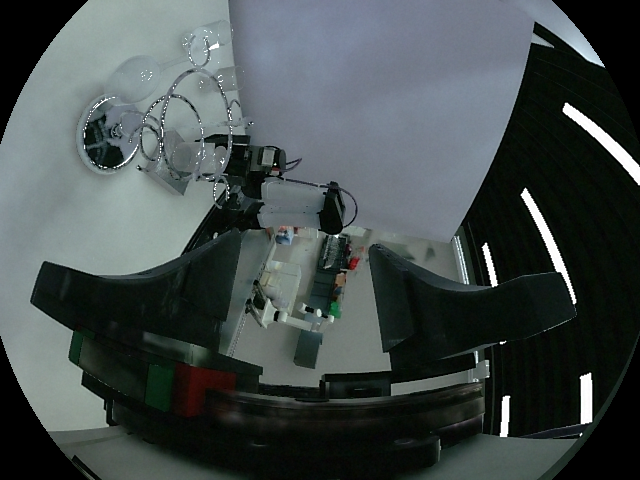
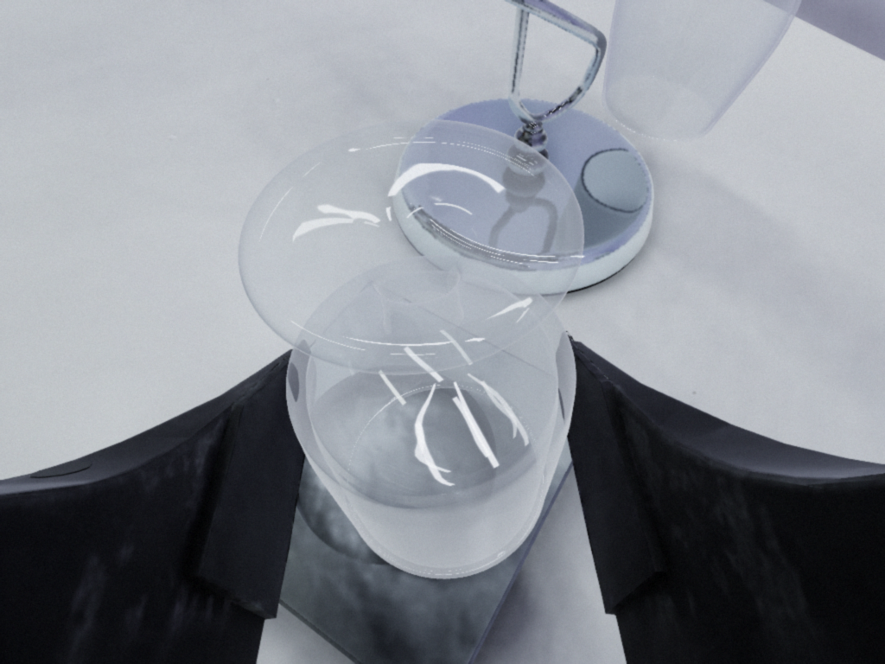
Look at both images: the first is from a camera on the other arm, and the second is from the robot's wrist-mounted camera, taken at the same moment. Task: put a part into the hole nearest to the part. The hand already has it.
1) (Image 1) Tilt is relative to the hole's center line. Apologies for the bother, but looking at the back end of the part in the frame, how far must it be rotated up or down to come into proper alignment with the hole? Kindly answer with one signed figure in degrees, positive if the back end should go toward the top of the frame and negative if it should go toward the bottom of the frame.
+4°
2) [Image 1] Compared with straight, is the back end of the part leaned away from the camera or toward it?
Toward the camera
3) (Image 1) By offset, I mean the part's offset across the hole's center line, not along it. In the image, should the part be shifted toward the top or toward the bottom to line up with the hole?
Toward the bottom
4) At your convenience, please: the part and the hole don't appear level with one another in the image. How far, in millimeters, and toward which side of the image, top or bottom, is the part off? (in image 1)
Toward the top, 17.6 mm
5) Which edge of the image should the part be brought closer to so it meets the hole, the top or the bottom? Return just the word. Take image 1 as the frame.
bottom
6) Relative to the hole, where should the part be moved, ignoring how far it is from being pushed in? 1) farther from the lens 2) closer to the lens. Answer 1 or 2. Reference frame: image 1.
2
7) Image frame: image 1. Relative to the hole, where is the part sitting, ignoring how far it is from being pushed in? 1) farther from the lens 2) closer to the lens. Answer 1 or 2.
1
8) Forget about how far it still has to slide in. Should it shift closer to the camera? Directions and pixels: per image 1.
Yes
